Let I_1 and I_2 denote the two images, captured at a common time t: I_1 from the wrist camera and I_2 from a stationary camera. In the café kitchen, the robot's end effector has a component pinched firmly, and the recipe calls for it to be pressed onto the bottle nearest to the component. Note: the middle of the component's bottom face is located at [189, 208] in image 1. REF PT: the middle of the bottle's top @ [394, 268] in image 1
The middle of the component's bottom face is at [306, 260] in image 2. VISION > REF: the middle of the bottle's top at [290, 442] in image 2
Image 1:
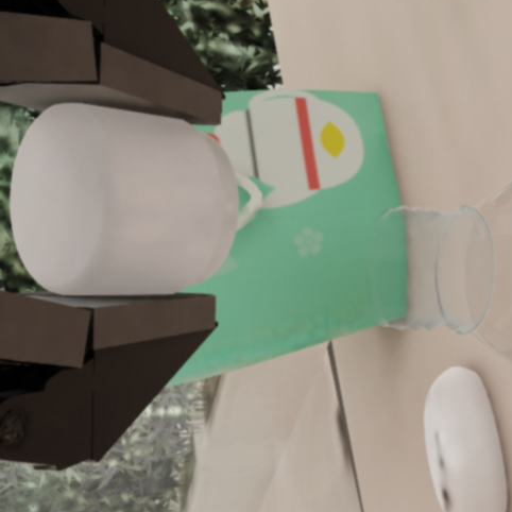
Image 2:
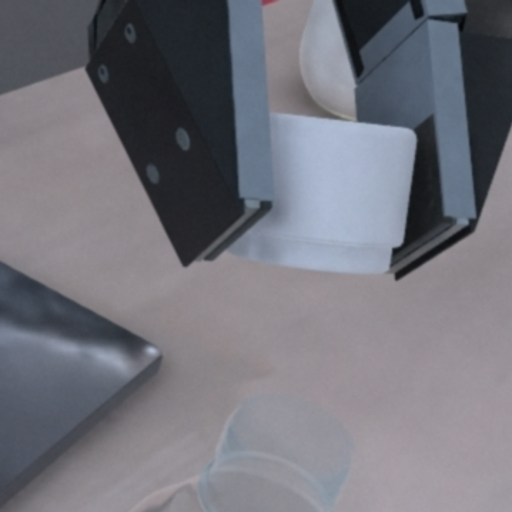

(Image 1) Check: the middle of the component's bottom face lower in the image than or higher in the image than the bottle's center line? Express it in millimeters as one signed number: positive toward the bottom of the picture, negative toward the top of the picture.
-10
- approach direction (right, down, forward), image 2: [-0.24, 0.73, 0.64]
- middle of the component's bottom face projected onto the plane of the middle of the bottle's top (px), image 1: [399, 220]
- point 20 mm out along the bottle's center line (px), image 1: [301, 265]
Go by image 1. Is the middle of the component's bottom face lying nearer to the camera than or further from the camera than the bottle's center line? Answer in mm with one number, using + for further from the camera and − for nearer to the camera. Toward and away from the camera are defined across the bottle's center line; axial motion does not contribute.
-2
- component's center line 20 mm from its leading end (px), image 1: [82, 199]
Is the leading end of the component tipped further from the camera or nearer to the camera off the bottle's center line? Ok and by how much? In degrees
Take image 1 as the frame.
further, 27 degrees
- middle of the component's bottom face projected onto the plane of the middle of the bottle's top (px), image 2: [240, 434]
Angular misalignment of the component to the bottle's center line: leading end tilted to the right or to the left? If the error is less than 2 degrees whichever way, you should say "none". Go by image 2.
right
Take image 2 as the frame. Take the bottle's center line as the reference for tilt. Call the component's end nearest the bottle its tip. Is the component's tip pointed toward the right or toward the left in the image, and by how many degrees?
Toward the right, 13°
